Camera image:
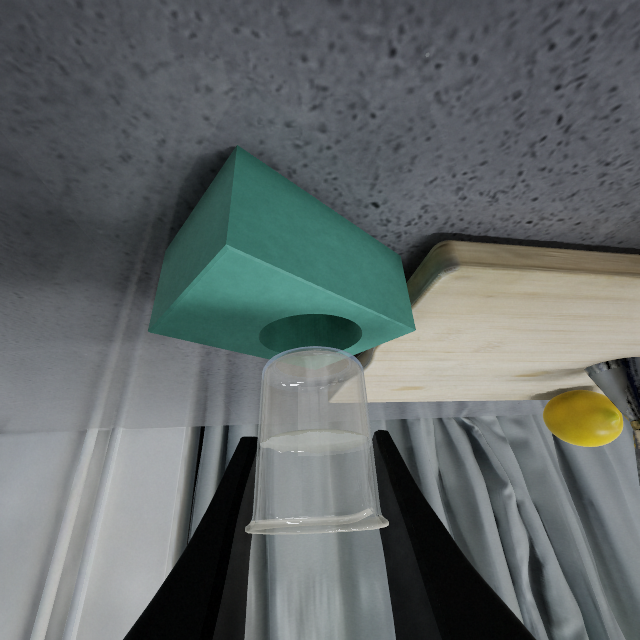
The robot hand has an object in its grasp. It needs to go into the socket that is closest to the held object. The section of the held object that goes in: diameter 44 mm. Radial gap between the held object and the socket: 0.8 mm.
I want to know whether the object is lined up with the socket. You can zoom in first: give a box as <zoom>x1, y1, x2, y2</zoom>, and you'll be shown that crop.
<zoom>120, 270, 430, 580</zoom>
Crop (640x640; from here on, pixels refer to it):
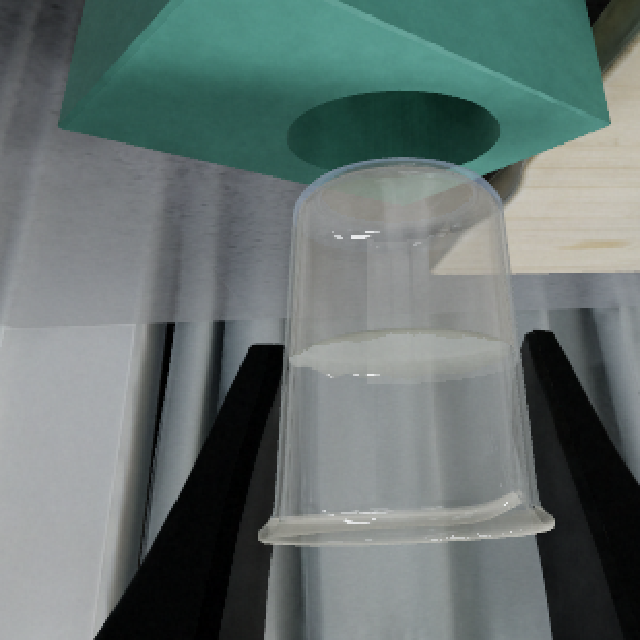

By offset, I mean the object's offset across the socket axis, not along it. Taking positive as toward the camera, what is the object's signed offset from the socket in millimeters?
-4.8 mm

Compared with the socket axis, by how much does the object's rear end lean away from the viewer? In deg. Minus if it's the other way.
-5

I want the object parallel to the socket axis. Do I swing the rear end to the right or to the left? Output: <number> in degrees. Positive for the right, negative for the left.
1
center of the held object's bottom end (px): [397, 194]
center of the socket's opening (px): [394, 140]
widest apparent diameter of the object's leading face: 188 px
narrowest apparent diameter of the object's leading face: 76 px
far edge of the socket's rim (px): [395, 177]
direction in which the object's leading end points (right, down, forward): [-0.04, -0.85, 0.52]
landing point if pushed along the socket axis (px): [396, 148]
